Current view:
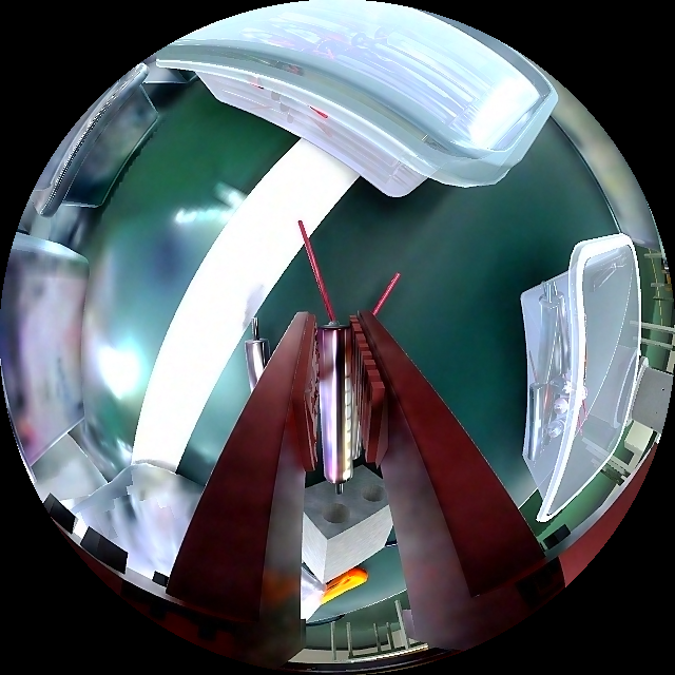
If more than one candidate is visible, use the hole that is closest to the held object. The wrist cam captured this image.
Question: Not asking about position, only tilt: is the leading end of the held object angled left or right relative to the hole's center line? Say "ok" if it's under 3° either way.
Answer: Right

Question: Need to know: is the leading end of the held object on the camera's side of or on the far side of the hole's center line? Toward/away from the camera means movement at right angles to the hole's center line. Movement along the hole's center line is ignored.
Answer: Far side

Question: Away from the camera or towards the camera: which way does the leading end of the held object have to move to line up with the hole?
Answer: Towards
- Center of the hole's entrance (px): (335, 513)
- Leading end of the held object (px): (339, 492)
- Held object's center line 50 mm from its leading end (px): (334, 386)
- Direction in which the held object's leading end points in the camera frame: [0.03, 0.99, 0.14]
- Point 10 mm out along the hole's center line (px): (337, 499)
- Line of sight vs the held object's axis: 44°
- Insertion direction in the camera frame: [-0.07, 0.99, 0.15]
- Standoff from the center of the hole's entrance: 12.1 mm
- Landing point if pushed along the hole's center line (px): (337, 509)
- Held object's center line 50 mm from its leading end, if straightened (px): (350, 387)
